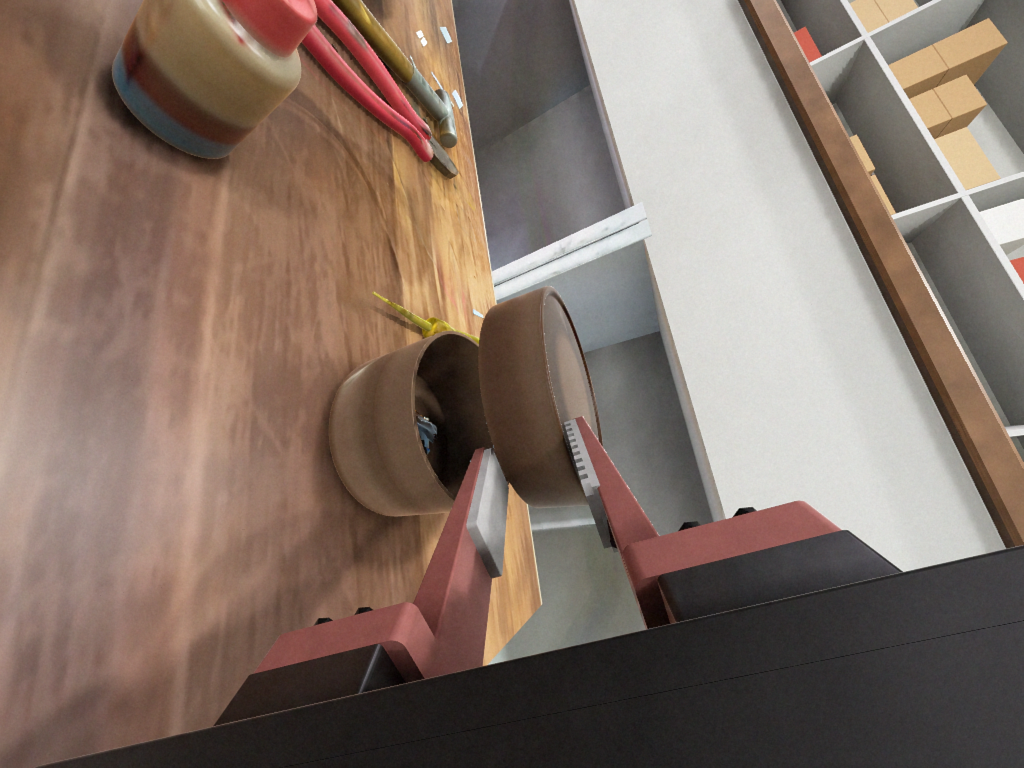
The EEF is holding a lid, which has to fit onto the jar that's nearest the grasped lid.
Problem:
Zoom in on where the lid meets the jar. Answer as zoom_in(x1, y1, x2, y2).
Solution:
zoom_in(280, 240, 620, 580)
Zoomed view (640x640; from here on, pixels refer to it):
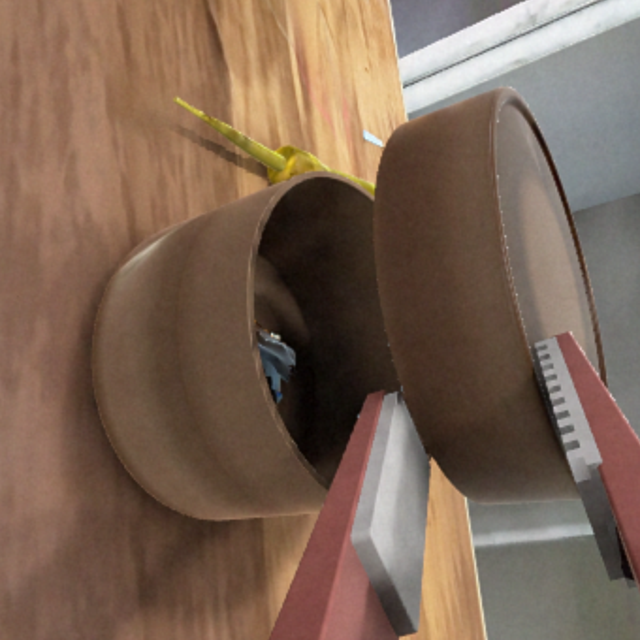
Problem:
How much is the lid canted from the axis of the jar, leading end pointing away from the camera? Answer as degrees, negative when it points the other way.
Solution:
-3
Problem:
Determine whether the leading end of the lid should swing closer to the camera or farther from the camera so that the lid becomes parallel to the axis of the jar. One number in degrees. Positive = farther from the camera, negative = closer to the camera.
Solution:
3
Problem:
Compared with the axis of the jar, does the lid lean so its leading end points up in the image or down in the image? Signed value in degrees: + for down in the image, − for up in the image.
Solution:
-1
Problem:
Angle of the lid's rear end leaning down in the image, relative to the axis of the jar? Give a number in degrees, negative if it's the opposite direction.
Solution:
1
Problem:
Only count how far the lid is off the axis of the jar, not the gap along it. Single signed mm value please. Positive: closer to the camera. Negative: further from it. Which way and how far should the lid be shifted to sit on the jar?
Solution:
-6.1
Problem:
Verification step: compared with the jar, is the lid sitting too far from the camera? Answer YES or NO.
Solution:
NO
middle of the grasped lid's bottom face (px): (465, 305)
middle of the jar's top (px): (367, 331)
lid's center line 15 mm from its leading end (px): (521, 293)
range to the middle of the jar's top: 18.3 cm
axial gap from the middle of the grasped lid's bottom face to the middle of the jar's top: 34.3 mm
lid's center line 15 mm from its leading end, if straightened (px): (520, 292)
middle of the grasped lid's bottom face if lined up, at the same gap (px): (474, 305)
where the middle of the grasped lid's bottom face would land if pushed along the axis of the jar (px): (356, 331)
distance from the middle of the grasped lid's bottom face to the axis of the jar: 6.1 mm
